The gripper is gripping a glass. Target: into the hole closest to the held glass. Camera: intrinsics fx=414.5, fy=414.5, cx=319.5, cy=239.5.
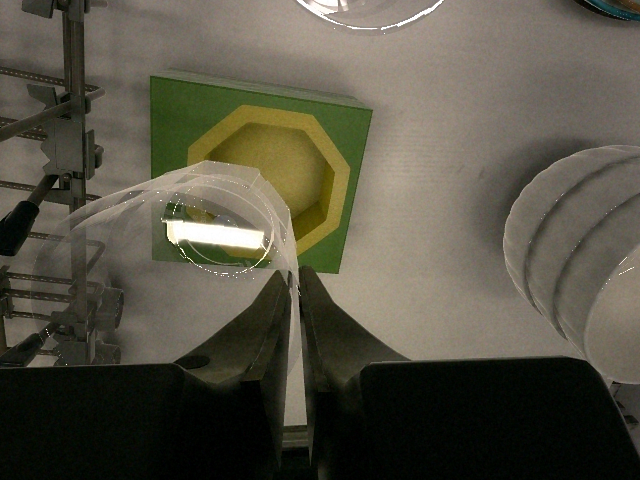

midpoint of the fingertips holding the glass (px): (293, 261)
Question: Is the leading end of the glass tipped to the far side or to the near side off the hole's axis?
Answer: far side
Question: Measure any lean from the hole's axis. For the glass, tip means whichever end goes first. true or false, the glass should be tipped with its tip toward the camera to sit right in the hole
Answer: true
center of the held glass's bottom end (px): (226, 223)
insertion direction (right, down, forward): [-0.13, -0.45, 0.89]
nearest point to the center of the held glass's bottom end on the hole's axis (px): (269, 201)
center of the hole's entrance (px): (268, 190)
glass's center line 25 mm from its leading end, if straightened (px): (223, 245)
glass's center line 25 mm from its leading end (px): (216, 241)
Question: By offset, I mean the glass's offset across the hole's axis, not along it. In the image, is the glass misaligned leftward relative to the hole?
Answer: Yes
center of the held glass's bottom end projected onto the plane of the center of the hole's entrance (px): (228, 210)
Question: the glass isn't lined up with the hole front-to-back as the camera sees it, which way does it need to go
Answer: forward, toward the camera
